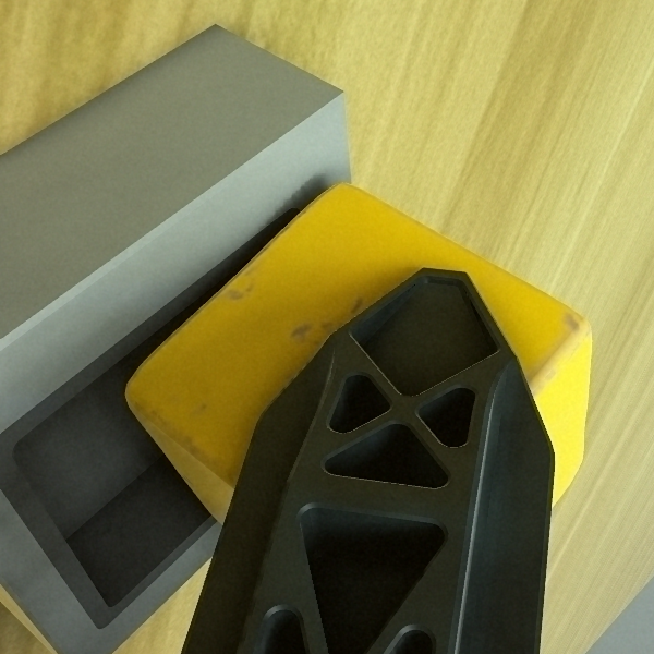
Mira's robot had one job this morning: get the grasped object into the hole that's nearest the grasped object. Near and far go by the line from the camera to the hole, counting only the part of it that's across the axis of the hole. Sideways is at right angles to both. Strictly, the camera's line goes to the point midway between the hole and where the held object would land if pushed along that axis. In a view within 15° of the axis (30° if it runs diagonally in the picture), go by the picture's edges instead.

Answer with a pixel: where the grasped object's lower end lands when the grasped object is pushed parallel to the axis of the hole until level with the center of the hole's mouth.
[253, 344]

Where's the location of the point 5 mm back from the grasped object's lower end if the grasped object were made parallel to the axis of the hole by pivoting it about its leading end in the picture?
[296, 374]

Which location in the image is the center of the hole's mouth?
[193, 429]

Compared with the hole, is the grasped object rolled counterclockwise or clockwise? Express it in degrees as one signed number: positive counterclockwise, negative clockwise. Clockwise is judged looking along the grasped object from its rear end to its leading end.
9

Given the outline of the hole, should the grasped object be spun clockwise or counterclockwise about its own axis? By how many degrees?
9° clockwise

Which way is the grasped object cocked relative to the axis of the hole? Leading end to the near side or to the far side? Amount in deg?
1° to the far side

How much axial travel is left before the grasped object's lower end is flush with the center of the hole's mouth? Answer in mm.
3 mm

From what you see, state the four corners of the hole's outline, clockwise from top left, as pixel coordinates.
[6, 449], [286, 228], [316, 416], [110, 610]

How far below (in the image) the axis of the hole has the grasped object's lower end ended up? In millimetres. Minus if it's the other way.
-15

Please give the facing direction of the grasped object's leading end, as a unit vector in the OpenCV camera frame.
[-0.76, -0.50, 0.41]

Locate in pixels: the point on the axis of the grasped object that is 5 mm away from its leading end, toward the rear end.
[295, 374]

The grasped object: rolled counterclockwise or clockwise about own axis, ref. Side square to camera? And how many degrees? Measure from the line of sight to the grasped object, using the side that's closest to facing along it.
16° clockwise

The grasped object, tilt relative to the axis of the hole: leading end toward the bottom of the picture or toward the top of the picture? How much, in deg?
1° up

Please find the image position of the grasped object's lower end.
[270, 356]
